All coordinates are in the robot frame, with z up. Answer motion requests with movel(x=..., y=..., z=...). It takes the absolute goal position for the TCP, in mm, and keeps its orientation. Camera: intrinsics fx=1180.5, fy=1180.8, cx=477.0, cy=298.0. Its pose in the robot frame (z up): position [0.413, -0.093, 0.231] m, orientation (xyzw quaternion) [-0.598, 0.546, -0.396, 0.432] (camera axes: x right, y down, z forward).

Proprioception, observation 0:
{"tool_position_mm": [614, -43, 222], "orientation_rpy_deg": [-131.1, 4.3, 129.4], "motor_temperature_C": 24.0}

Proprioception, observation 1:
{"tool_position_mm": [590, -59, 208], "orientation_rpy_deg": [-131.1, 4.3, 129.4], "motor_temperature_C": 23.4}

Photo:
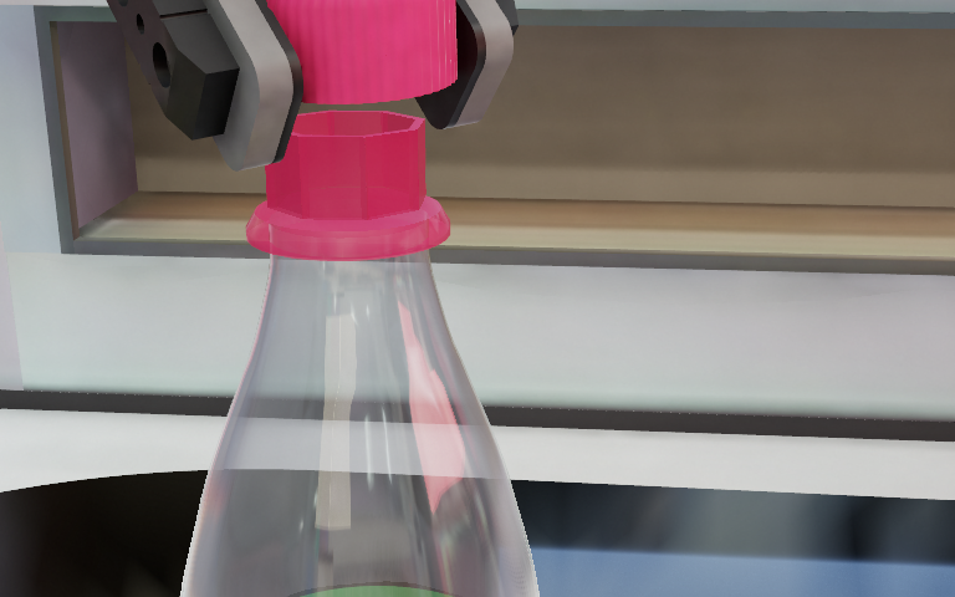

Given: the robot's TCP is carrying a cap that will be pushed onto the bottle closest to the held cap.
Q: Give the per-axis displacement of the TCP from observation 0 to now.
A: [-24, -16, -14]
